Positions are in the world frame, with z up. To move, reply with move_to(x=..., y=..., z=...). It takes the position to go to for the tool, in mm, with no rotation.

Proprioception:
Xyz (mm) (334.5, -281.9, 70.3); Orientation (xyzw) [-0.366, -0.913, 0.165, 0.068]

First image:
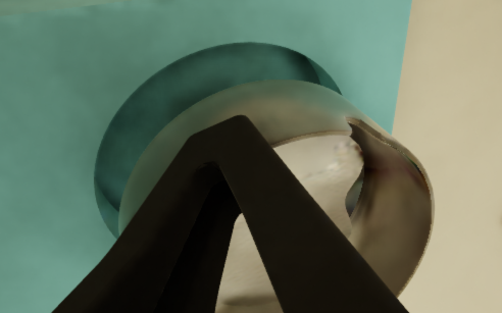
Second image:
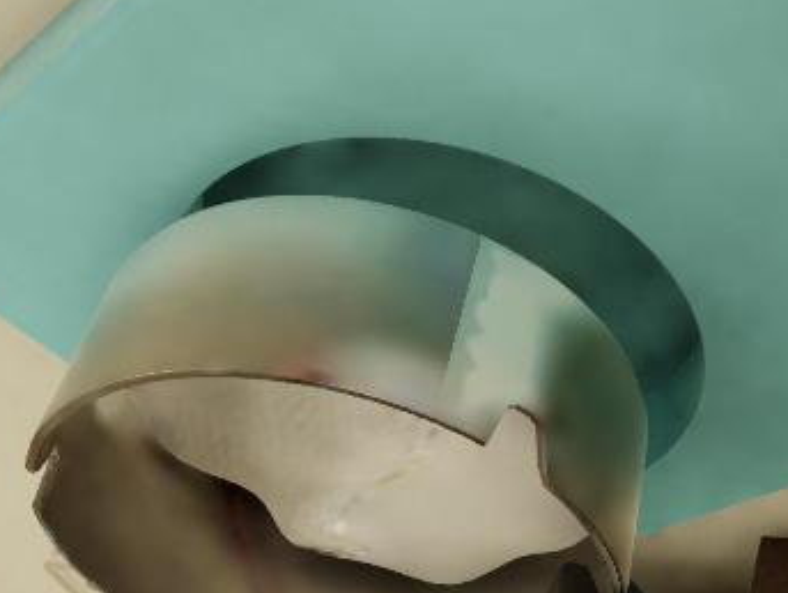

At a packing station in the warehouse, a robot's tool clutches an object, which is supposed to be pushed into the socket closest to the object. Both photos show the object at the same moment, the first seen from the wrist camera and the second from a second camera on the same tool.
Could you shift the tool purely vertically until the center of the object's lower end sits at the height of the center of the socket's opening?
move_to(x=334.5, y=-281.9, z=59.5)

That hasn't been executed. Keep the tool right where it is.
move_to(x=334.5, y=-281.9, z=70.3)
